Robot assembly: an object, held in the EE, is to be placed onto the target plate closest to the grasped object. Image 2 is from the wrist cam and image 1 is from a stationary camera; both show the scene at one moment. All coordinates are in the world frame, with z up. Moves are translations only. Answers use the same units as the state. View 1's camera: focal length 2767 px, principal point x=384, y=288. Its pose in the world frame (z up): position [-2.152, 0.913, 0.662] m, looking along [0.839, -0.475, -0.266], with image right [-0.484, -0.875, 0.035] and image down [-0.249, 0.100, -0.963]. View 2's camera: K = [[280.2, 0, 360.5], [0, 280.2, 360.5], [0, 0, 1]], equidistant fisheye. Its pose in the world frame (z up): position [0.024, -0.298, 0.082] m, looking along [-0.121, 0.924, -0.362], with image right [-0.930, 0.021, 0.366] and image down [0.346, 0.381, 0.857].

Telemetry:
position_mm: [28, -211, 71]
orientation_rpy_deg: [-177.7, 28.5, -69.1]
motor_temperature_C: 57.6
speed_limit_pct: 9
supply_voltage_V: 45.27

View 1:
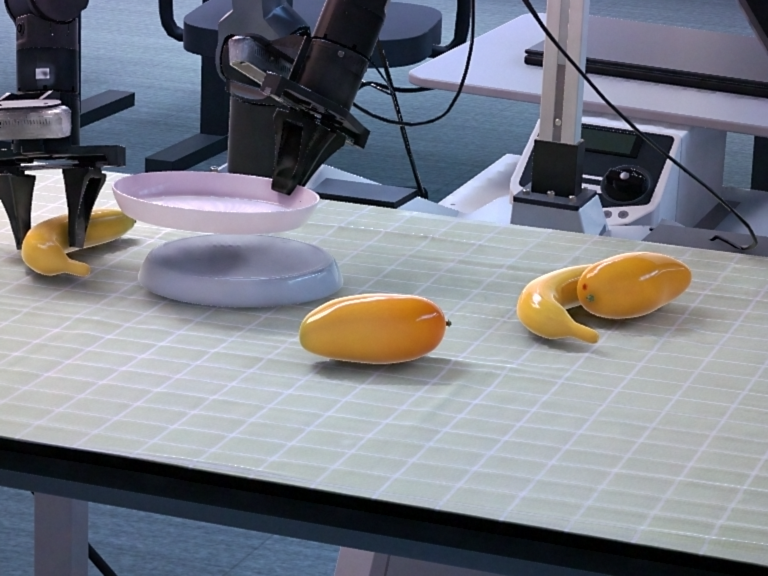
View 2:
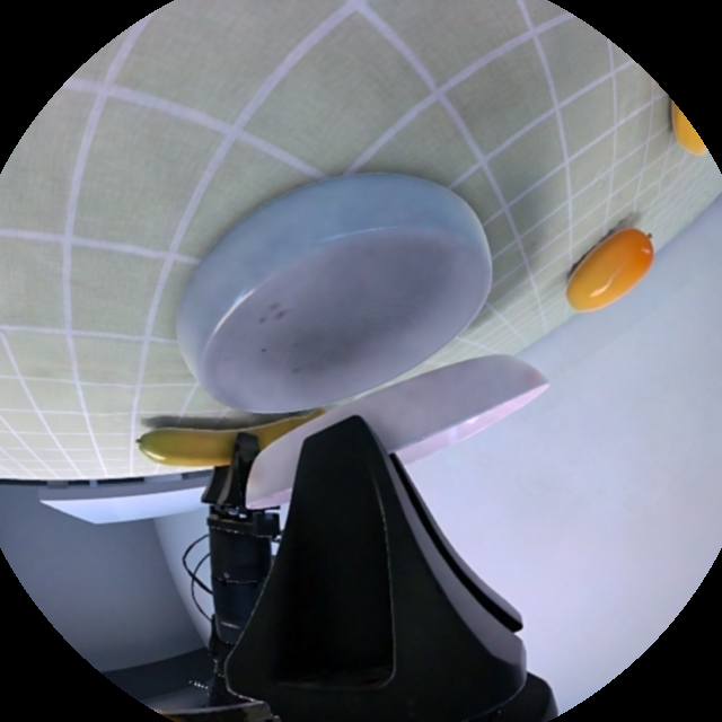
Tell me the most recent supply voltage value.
45.27 V
